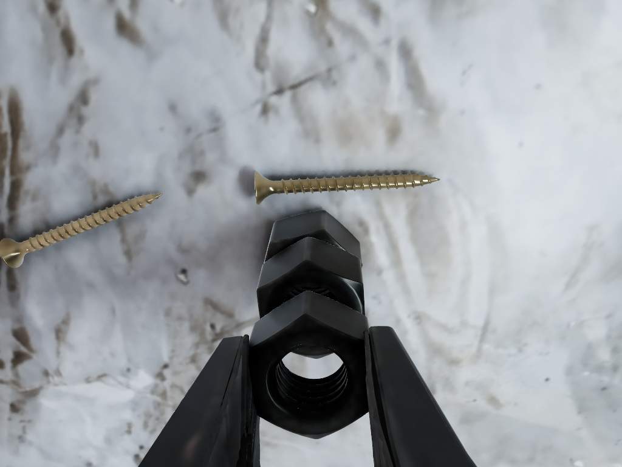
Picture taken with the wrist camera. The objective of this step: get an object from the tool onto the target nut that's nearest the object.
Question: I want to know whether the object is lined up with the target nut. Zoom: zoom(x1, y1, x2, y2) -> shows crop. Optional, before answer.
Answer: zoom(210, 200, 410, 400)
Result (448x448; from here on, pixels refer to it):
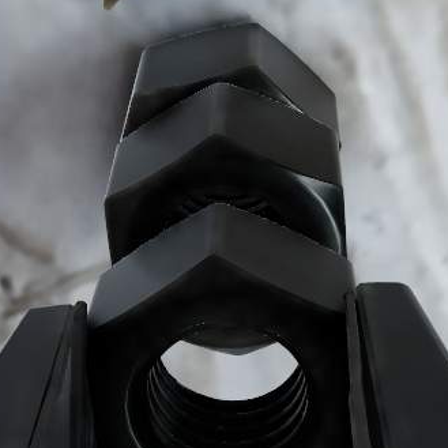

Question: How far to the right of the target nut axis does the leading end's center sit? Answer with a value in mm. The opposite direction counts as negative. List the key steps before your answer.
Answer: Leading end at [230, 329], target nut at [227, 257]
Gap along the axis ≈ 6.3 mm
Pushed straight on, it lands at [232, 283]
Its miss has a component of 6.0 px right
Scale that way ≈ 11.34 px/mm
Offset = 6.0 / 11.34 = 0.5 mm
Answer: +0.5

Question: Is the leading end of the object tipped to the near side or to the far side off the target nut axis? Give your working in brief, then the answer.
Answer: If it were straight, the object would be seen about 39° from end-on
It's seen about 29° from end-on
Its tail end leans 39 - 29 = 10° to the near side, so its leading end points to the far side
Answer: Far side

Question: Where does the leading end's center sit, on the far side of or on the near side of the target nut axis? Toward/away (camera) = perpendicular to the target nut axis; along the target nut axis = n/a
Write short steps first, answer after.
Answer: Leading end at [230, 329], target nut at [227, 257]
Gap along the axis ≈ 6.3 mm
Pushed straight on, it lands at [232, 283]
Its miss has a component of 25.6 px to the far side
Scale that way ≈ 9.3 px/mm
Offset = 25.6 / 9.3 = 2.8 mm
Answer: Far side

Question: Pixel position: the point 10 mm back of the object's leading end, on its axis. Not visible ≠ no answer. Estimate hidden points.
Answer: [226, 394]

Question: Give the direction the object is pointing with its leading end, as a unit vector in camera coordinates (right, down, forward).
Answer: [0.03, -0.29, 0.96]

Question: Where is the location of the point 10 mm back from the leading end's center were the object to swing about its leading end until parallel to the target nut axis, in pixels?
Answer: [226, 413]

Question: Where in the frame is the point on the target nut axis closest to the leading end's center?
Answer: [225, 302]

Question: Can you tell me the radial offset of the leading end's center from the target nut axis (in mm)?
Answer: 2.8 mm

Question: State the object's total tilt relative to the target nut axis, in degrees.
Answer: 10°
